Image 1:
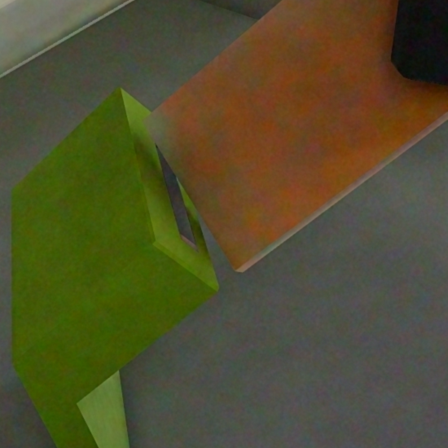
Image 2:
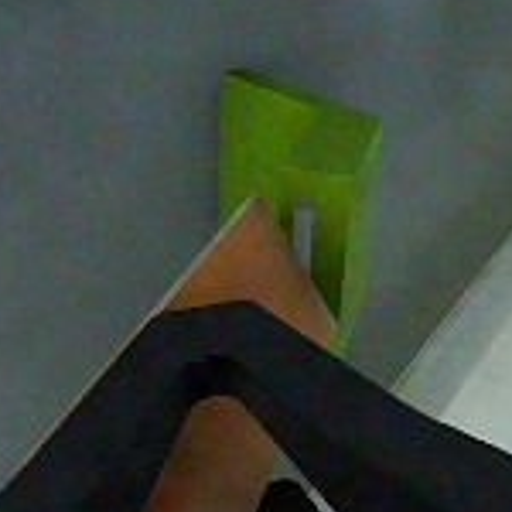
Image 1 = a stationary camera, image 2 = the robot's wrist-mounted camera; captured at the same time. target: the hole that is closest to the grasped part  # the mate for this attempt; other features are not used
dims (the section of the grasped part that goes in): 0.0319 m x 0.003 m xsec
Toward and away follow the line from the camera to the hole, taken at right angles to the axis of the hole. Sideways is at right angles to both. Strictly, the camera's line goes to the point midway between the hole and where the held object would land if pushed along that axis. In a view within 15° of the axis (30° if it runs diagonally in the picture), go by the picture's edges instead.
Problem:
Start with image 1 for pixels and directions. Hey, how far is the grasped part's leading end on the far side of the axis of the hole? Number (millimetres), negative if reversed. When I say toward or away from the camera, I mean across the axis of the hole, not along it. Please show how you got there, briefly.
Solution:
Image 1: leading end at (188, 194), hole at (172, 182)
Image 2: leading end at (294, 262), hole at (299, 278)
Let g be the gap along the axis, d the offset away from image 1's camera, and s the offset downward in image 1
s ≈ 3.4 mm
In image 1 it looks 0.8 mm out along the axis: 0.95 g + 0.3 d = 0.8
In image 2 it looks -2.3 mm out along the axis: 0.61 g + 0.77 d - 0.17 s = -2.3
Solving: g = 2.1 mm, d = -3.9 mm
Final answer: -3.9
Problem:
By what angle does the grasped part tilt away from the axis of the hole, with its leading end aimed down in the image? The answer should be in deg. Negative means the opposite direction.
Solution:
-2
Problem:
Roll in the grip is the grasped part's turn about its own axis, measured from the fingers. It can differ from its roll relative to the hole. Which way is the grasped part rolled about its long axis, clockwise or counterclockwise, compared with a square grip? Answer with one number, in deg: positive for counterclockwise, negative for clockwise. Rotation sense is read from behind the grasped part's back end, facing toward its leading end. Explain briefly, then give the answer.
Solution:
Across its leading end, its midline runs from (144, 124) to (238, 271)
Square in the fingers, that would run from (168, 138) to (213, 259)
So it's rolled about 27° counterclockwise
Final answer: 27
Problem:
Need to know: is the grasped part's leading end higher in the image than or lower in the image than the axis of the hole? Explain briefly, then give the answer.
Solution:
Leading end at (188, 194), hole at (172, 182)
Gap along the axis ≈ 2.1 mm
Pushed straight in, it lands at (179, 201)
Its miss has a component of 19.7 px down in the image
Scale that way ≈ 5.81 px/mm
Offset = 19.7 / 5.81 = 3.4 mm
Final answer: lower
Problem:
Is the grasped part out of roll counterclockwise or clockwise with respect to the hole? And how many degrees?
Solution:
counterclockwise, 34°
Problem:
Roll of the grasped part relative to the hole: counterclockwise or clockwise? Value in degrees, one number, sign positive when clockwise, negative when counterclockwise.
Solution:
-34
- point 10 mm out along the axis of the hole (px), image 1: (213, 145)
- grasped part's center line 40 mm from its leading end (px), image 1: (384, 37)
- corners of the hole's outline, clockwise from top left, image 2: (294, 207), (312, 210), (304, 342), (288, 338)
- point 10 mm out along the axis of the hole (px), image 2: (285, 306)
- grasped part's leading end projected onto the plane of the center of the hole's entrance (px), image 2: (297, 256)
